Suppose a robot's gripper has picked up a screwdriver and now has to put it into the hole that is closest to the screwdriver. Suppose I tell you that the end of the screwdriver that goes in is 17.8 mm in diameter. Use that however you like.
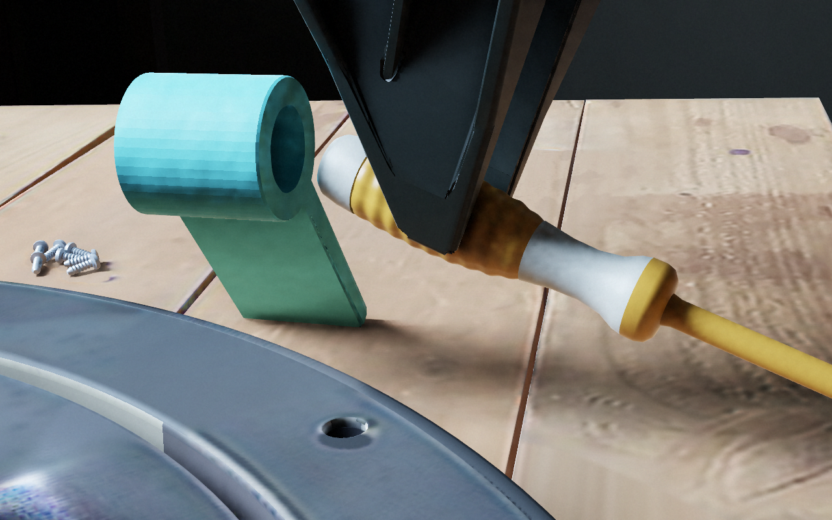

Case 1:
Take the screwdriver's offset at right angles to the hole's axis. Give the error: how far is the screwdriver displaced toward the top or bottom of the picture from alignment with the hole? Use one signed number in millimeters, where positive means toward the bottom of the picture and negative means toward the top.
+2.3 mm
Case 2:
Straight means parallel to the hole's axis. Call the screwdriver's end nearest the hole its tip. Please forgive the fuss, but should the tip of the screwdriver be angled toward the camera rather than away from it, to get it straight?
Yes
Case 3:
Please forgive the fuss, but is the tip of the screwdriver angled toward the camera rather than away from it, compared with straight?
No
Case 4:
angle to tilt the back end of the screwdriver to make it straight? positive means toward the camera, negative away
-3°
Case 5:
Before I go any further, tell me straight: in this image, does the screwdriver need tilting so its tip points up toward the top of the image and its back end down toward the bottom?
No
